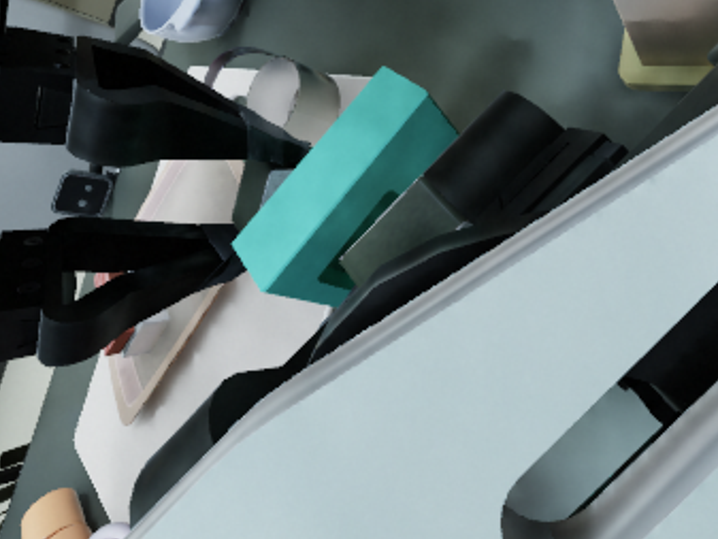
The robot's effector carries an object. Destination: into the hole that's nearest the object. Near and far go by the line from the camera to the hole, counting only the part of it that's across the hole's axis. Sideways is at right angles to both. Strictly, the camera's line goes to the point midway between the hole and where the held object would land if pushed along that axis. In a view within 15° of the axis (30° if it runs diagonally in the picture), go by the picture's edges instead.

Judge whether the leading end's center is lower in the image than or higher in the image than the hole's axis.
Higher
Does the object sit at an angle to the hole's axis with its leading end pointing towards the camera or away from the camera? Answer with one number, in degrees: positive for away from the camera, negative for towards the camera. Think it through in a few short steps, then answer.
Leading end at (398, 220)
10 mm back along its center line: (417, 242)
If it were straight, that would be at (417, 238)
The difference has a component of 3.5 px away from the camera
At about 1.49 px/mm, that's 3.5 / 1.49 = 2.3 mm
Its rear end leans asin(2.3 / 10) = 13° that way, so its leading end points towards the camera
Final answer: -13
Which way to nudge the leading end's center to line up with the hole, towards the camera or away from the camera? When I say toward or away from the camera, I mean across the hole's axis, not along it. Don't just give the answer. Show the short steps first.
Leading end at (398, 220), hole at (382, 247)
Gap along the axis ≈ 8.3 mm
Pushed straight in, it lands at (384, 207)
Its miss has a component of 26.0 px towards the camera
Scale that way ≈ 1.5 px/mm
Offset = 26.0 / 1.5 = 17.3 mm
Final answer: Away
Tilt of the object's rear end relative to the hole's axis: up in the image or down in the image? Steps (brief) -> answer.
Leading end at (398, 220)
10 mm back along its center line: (417, 242)
If it were straight, that would be at (417, 238)
The difference has a component of 2.8 px down in the image
At about 3.09 px/mm, that's 2.8 / 3.09 = 0.9 mm
Its rear end leans asin(0.9 / 10) = 5° that way, so its leading end points up in the image
Final answer: Down
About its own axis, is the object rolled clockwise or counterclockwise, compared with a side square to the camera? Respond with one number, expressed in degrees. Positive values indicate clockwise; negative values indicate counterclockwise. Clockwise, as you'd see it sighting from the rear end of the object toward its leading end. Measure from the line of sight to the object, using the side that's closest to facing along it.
-12
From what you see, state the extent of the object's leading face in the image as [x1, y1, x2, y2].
[334, 170, 449, 260]
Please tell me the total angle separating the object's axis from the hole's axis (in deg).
15°
